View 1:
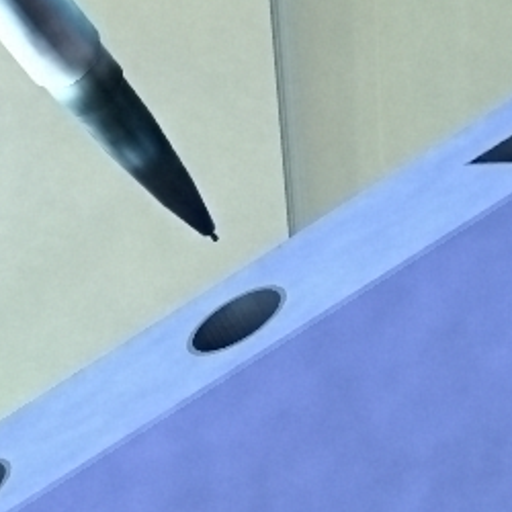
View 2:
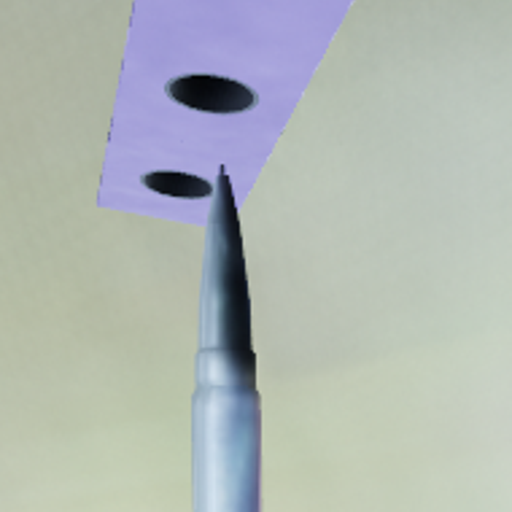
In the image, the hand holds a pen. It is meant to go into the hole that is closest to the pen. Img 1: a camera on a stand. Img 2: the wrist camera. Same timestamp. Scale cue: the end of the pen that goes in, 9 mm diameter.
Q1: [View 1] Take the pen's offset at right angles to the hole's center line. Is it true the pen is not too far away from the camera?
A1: Yes
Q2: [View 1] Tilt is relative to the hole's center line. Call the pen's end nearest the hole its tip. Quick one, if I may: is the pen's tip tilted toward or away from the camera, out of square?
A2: Away
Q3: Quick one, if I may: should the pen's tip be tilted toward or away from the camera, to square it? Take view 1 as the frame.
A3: Toward
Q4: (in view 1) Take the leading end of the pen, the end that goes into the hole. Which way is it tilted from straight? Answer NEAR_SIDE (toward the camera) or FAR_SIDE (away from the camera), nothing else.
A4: FAR_SIDE
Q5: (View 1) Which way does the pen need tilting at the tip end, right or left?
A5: Left
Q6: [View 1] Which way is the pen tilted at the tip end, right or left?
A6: Right
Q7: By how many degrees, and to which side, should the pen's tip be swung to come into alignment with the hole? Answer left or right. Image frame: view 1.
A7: 6 degrees, left
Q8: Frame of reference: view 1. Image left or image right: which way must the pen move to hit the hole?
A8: Image left
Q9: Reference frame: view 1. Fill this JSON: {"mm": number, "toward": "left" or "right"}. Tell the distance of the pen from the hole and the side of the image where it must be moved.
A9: {"mm": 3, "toward": "left"}
